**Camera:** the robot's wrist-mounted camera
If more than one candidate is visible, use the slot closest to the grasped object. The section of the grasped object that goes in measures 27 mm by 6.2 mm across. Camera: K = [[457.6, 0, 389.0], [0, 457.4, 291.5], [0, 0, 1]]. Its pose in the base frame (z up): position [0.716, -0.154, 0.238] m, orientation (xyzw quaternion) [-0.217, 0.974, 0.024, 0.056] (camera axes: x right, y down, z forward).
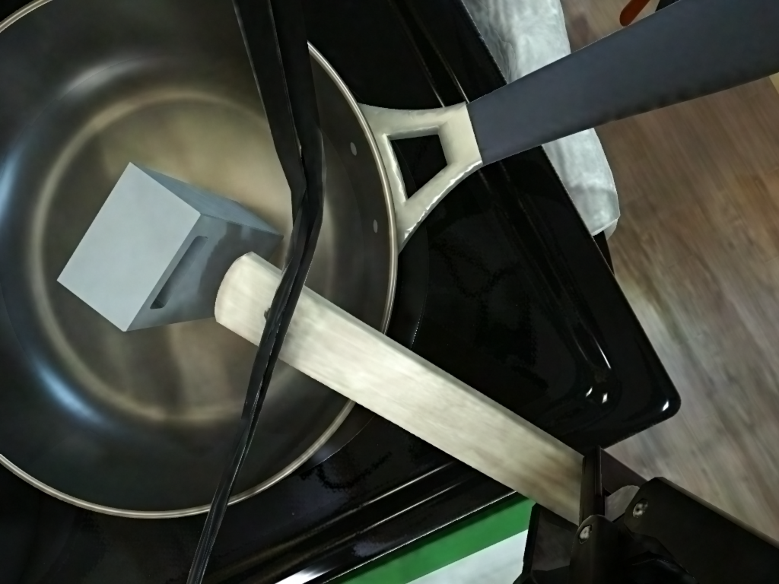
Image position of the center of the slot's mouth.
(179, 272)
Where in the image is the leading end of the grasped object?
(224, 281)
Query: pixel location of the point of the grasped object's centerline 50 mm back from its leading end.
(355, 359)
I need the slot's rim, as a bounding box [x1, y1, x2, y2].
[148, 235, 209, 309]
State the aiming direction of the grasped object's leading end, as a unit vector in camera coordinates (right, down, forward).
[-0.86, -0.51, -0.01]
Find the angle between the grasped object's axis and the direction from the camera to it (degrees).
73°
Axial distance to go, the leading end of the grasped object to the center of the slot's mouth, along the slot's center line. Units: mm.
13.4 mm
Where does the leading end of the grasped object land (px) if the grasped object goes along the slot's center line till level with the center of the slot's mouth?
(192, 257)
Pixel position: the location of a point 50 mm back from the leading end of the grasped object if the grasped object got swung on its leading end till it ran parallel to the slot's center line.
(347, 372)
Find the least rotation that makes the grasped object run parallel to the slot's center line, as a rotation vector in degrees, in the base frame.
[1, 6, -4]
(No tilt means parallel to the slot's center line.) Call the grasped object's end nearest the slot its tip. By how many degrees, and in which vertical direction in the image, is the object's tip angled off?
6° down
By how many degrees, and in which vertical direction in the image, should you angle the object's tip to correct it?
6° up
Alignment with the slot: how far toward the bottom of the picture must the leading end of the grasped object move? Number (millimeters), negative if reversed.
+6.4
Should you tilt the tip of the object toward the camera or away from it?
away
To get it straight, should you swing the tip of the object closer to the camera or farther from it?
farther
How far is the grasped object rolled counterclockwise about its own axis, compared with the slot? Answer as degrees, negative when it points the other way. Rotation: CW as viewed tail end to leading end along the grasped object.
+17
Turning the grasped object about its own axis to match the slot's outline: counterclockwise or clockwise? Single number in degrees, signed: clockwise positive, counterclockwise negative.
+17
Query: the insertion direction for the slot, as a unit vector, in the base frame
[0.98, -0.18, 0.00]
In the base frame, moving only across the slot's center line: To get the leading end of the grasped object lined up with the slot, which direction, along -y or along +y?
+y
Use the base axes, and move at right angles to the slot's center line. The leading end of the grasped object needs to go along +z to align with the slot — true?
yes
